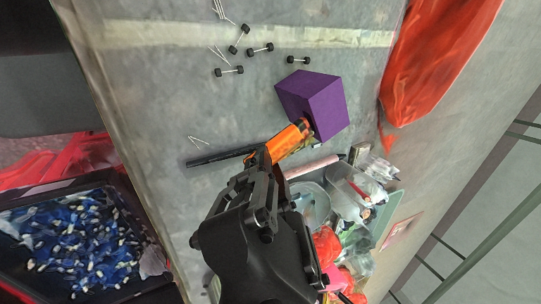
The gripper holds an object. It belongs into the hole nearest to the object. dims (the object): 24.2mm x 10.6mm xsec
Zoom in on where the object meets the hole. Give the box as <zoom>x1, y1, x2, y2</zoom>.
<zoom>260, 80, 360, 180</zoom>
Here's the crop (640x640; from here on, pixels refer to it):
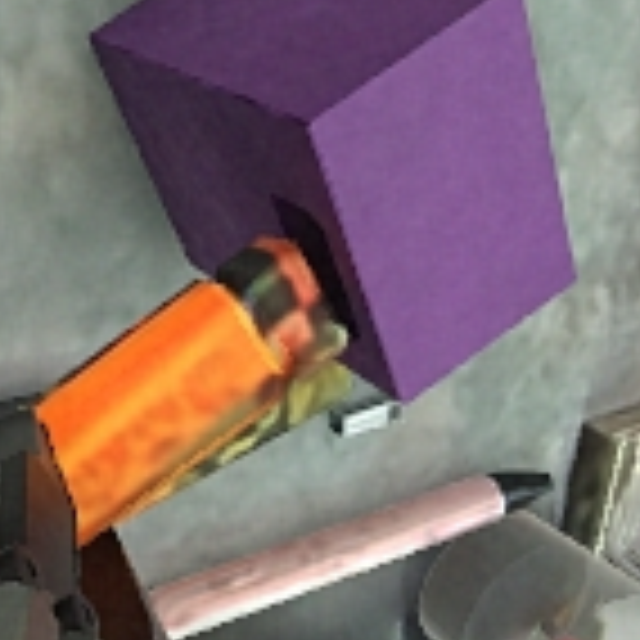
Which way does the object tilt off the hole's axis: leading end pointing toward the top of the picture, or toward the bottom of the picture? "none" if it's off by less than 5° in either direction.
none
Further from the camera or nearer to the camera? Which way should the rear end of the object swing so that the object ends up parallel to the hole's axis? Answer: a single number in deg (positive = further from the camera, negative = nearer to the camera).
-2
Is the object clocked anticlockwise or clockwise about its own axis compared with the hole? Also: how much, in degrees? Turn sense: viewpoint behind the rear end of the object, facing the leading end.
18° anticlockwise
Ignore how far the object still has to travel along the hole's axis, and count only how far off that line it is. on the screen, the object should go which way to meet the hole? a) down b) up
b
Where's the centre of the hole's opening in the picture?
(317, 270)
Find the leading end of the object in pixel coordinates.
(313, 286)
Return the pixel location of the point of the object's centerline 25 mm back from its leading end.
(197, 372)
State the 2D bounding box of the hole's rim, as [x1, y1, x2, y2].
[269, 194, 359, 339]
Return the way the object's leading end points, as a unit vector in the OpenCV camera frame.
[0.80, -0.60, 0.04]
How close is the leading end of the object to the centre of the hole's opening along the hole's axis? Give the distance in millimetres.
2.5 mm
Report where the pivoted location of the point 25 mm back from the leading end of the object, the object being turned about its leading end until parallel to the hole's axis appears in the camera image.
(196, 369)
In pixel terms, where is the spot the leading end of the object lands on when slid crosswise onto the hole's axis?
(305, 279)
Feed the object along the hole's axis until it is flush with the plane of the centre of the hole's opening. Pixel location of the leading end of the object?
(324, 278)
